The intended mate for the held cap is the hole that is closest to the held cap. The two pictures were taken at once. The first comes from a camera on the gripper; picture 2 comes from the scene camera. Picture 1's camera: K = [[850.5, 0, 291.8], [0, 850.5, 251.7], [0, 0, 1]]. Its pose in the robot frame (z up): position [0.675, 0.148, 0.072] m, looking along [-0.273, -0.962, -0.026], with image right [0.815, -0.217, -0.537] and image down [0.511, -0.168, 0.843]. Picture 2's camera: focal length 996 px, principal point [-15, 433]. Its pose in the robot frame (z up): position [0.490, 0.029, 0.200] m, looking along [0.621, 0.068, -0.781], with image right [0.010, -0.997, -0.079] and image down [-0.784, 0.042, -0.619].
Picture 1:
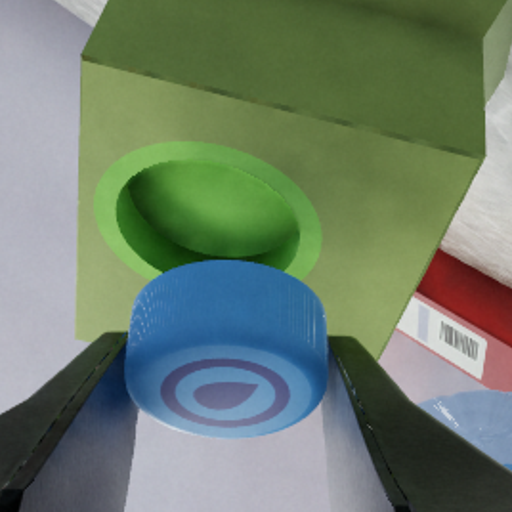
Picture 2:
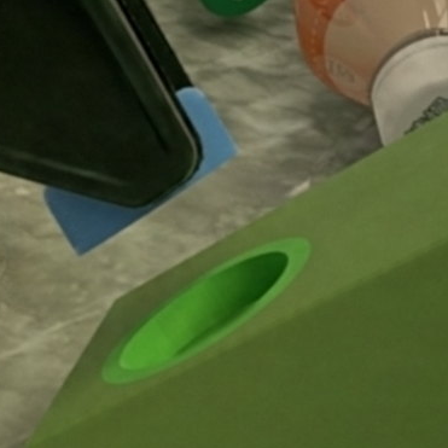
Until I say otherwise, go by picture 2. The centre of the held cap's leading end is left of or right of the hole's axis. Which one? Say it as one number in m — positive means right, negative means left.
0.004
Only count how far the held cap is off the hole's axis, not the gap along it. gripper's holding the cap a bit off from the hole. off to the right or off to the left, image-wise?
to the right
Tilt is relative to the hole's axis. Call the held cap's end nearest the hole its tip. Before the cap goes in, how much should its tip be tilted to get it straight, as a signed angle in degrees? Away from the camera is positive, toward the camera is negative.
+7°
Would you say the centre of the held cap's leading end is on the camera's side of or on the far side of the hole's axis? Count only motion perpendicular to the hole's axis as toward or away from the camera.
far side
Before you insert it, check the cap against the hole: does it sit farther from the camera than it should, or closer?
Farther
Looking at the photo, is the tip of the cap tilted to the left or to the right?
To the left.
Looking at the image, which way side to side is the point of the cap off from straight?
Left
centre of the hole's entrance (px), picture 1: [207, 229]
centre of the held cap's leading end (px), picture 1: [229, 323]
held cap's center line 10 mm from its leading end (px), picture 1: [226, 372]
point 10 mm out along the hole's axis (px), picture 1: [196, 270]
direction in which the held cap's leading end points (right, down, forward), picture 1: [0.00, -0.75, 0.66]
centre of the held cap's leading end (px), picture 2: [156, 205]
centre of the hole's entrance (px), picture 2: [201, 309]
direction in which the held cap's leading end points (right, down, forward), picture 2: [0.55, 0.83, 0.12]
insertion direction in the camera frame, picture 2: [0.59, 0.77, 0.24]
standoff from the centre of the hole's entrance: 0.019 m
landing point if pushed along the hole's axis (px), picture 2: [212, 290]
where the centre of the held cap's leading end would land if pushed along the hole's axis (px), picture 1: [247, 242]
